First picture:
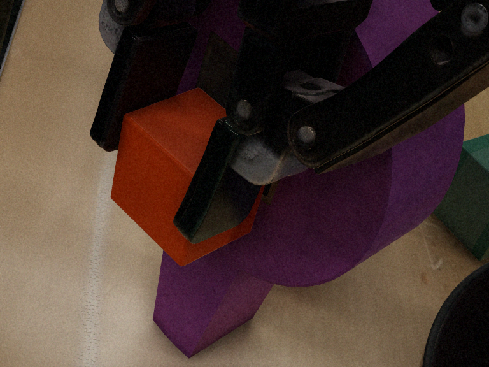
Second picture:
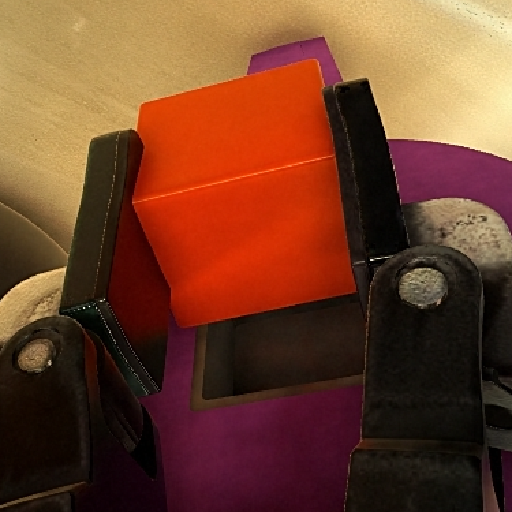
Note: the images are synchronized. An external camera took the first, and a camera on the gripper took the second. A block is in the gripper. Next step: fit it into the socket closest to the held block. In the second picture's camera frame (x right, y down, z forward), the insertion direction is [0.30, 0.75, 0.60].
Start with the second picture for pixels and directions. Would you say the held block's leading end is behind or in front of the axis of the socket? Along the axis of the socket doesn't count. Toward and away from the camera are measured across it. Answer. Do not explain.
Behind

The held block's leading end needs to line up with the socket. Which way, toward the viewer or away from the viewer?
Toward

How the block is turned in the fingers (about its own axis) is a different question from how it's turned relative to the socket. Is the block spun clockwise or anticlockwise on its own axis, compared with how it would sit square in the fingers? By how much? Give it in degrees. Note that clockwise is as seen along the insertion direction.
3° anticlockwise

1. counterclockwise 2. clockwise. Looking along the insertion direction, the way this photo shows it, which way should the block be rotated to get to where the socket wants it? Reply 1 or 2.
2

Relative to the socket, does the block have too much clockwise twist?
No.

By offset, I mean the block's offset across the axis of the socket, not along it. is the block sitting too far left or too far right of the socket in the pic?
too far left
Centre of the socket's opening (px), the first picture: [240, 119]
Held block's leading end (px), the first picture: [226, 159]
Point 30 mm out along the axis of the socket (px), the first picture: [162, 153]
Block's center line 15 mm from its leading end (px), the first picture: [186, 177]
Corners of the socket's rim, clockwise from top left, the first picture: [214, 39], [299, 110], [266, 197], [189, 127]
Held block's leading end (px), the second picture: [268, 252]
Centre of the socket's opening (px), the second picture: [300, 310]
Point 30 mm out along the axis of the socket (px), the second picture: [254, 173]
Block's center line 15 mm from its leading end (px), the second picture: [247, 186]
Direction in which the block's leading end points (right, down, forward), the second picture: [0.28, 0.75, 0.60]
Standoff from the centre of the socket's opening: 7 mm
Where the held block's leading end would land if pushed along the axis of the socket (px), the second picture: [277, 279]
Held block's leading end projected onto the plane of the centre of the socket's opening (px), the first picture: [242, 152]

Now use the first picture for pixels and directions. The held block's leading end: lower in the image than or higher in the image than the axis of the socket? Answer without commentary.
Lower

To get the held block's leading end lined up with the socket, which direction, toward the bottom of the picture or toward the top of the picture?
Up
